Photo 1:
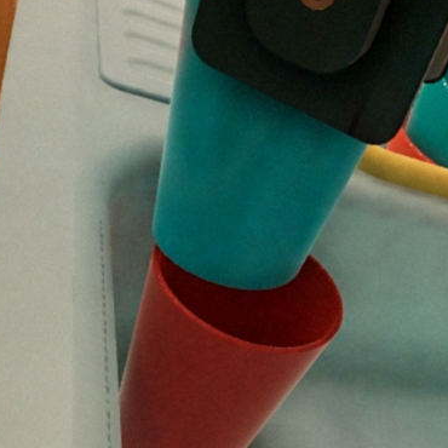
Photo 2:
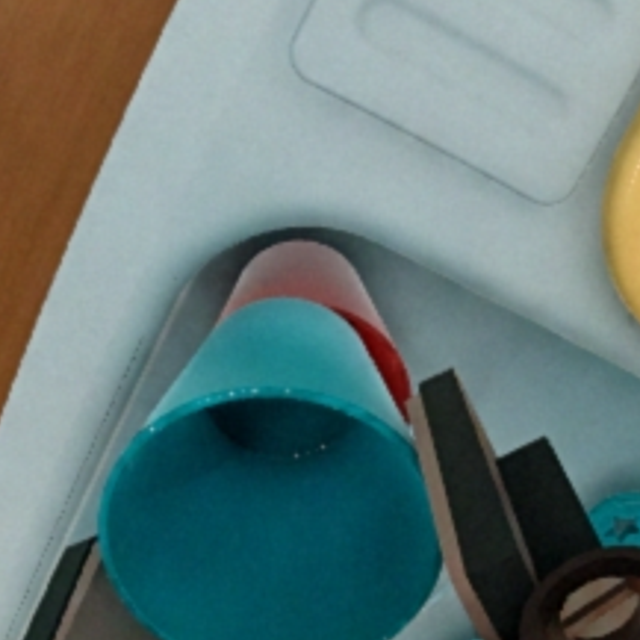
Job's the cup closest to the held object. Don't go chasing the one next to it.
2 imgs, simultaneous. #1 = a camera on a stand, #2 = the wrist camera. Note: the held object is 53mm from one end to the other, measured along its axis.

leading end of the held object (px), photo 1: (228, 244)
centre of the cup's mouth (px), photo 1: (254, 278)
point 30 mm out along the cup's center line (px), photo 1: (311, 161)
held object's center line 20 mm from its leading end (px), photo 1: (257, 160)
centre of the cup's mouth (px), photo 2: (299, 407)
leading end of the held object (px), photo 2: (284, 380)
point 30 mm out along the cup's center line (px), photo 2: (300, 503)
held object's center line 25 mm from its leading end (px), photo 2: (279, 443)
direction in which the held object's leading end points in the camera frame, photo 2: [0.05, -0.26, 0.96]
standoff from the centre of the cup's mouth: 3.5 mm
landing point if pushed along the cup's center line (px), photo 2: (284, 371)
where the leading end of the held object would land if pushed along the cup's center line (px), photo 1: (223, 257)
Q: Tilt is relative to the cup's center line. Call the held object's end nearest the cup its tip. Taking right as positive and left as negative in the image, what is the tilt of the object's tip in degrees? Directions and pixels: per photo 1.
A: 5°
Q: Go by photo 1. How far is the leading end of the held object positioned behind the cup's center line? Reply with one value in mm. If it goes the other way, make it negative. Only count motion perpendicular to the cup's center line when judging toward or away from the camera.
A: 2.4
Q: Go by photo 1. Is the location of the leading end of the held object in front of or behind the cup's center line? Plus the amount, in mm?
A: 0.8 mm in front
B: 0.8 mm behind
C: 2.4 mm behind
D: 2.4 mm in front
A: C
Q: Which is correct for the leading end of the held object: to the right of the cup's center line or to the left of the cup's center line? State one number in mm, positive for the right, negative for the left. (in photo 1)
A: -7.6
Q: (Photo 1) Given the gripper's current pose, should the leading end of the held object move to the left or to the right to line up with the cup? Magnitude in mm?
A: 7.6 mm right
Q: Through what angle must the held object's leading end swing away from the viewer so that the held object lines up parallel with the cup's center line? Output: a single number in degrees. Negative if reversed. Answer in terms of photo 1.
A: 3
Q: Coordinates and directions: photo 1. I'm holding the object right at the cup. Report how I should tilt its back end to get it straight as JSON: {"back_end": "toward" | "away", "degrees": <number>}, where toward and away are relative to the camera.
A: {"back_end": "toward", "degrees": 3}
